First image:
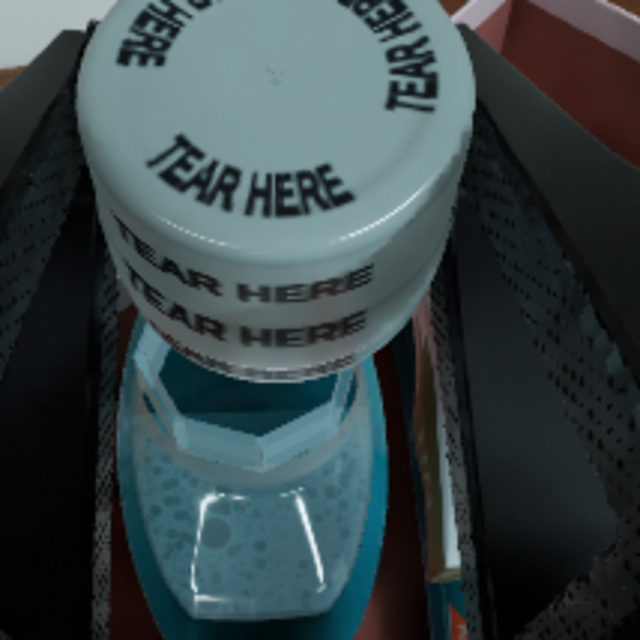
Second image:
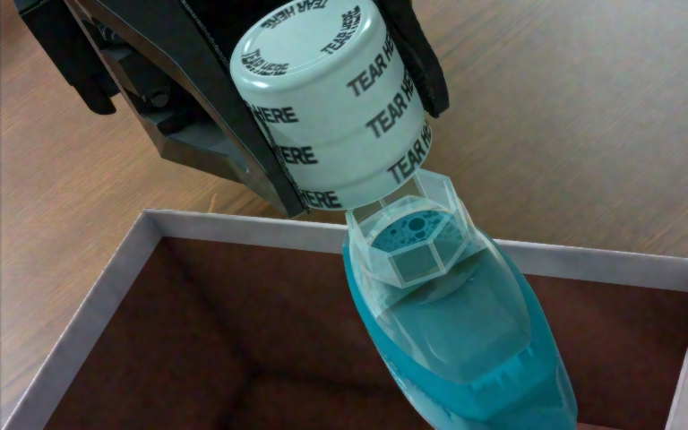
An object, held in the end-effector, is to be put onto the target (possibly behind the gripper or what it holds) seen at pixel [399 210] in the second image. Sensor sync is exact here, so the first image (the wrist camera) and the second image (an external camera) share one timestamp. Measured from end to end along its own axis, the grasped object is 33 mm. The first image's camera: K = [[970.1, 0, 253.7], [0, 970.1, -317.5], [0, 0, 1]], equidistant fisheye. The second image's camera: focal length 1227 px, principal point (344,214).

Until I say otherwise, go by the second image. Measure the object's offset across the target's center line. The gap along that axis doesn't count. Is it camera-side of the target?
Yes.

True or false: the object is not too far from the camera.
True

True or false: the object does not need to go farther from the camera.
False

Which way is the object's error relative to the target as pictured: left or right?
Left

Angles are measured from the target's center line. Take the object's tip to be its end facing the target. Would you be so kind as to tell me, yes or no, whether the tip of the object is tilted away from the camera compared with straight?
No

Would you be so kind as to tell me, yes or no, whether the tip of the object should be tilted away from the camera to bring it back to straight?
Yes
